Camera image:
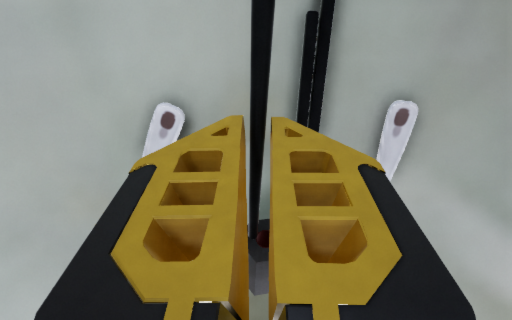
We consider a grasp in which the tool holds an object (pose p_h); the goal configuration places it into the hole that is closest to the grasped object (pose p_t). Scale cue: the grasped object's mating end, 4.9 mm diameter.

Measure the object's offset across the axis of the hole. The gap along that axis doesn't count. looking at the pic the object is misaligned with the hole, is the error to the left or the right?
to the left
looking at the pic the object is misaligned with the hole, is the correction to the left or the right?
to the right
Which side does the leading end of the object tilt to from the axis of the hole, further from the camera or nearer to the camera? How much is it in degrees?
nearer, 6 deg
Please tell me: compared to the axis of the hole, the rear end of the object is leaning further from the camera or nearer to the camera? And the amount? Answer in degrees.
further, 6 deg
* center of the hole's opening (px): [265, 238]
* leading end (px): [252, 236]
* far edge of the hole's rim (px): [266, 230]
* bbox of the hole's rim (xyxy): [256, 230, 274, 247]
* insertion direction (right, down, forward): [-0.03, 0.70, 0.71]
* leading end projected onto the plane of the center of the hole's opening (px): [252, 238]
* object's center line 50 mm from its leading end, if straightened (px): [255, 167]
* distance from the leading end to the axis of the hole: 6.3 mm
